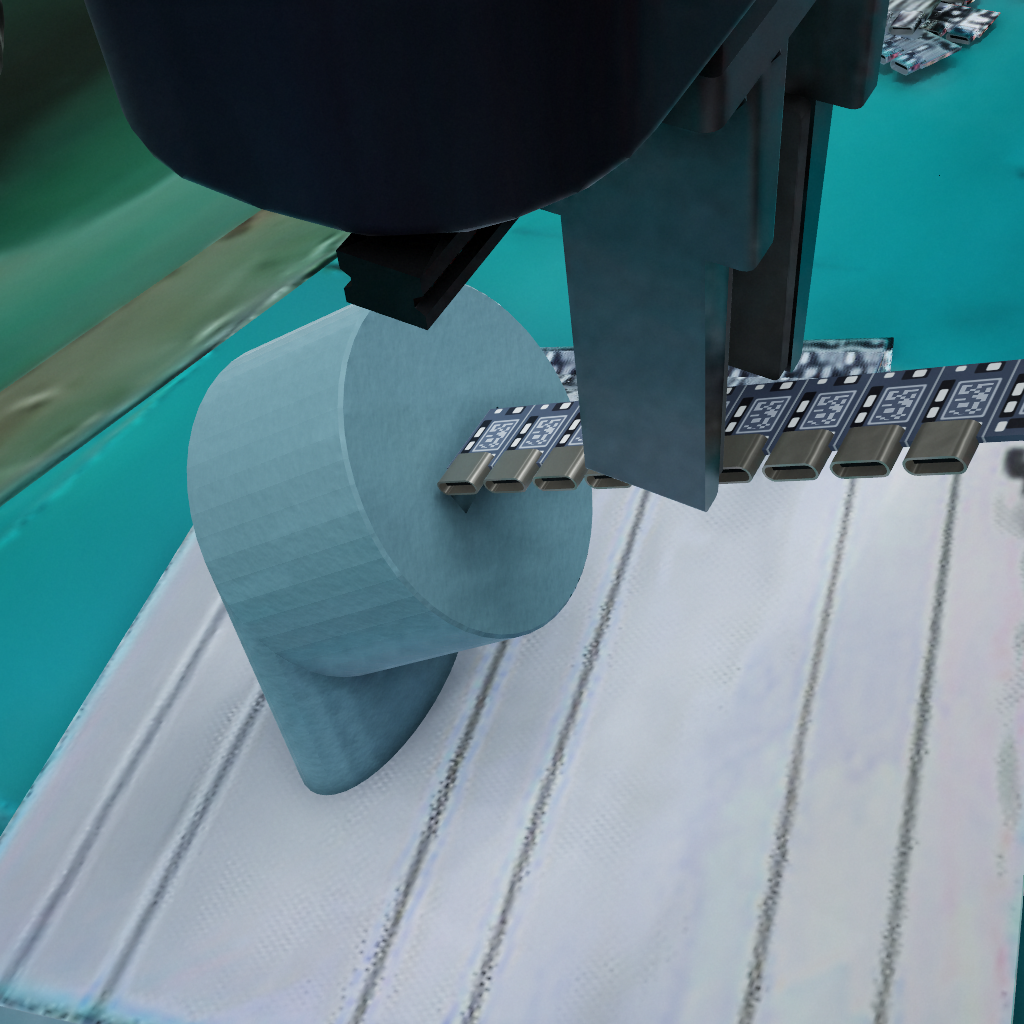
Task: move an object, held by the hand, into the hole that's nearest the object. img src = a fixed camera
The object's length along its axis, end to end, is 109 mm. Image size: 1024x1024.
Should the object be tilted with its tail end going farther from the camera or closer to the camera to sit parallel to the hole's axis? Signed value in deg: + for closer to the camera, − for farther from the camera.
-6.7
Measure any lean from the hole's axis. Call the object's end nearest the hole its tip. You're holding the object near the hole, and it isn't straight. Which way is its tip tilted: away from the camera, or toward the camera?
away
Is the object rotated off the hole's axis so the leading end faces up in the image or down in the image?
up
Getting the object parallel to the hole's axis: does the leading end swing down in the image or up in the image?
down
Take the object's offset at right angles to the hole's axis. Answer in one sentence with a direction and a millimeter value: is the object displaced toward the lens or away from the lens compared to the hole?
It is displaced 6 mm toward the lens.
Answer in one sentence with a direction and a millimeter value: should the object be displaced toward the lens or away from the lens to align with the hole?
It should be displaced 6 mm away from the lens.
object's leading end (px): [463, 449]
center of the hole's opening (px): [478, 453]
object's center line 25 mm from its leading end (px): [573, 440]
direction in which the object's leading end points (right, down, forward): [-0.73, 0.03, 0.69]
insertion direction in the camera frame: [-0.75, 0.23, 0.62]
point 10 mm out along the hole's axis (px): [521, 439]
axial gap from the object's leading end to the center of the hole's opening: 2 mm
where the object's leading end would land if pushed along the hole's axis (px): [455, 452]
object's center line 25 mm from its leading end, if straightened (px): [576, 409]
